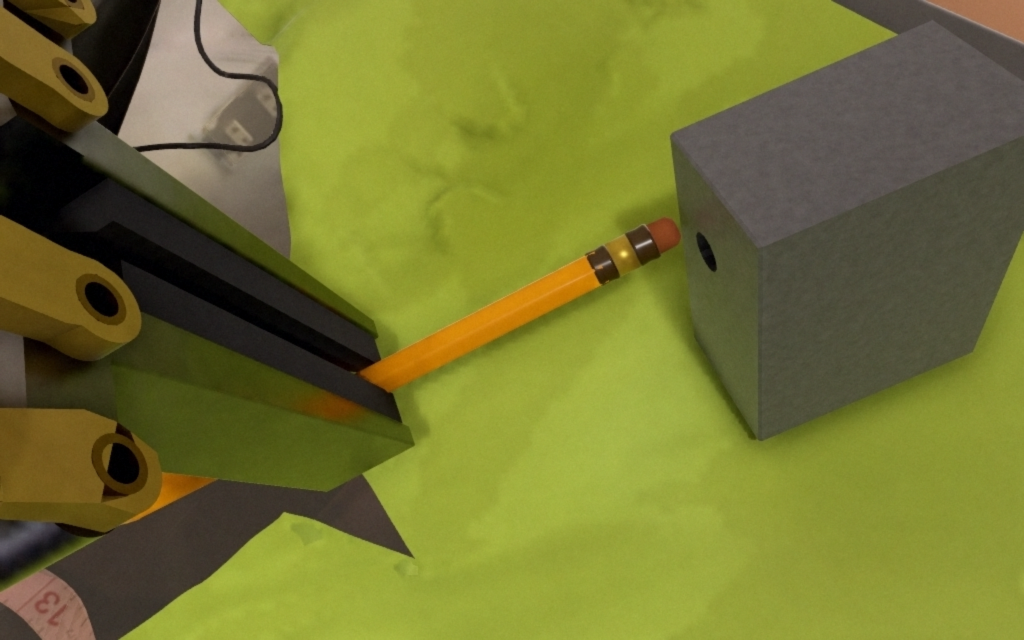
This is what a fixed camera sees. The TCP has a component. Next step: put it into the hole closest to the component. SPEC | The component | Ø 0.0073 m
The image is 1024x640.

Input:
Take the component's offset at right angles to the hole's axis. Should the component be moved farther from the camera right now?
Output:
No

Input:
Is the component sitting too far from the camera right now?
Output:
Yes
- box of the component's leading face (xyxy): [669, 213, 684, 241]
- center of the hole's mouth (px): (706, 252)
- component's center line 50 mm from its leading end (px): (449, 343)
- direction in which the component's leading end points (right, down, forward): [0.89, -0.45, -0.12]
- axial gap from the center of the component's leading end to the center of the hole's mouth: 3.0 mm

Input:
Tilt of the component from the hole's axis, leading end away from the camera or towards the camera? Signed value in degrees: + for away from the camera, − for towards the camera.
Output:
-6
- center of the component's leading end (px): (677, 227)
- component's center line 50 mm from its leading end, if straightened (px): (438, 330)
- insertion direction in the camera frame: [0.92, -0.39, -0.02]
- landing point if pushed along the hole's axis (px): (691, 221)
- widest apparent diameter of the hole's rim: 43 px
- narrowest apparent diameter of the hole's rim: 12 px
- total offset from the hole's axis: 6.6 mm
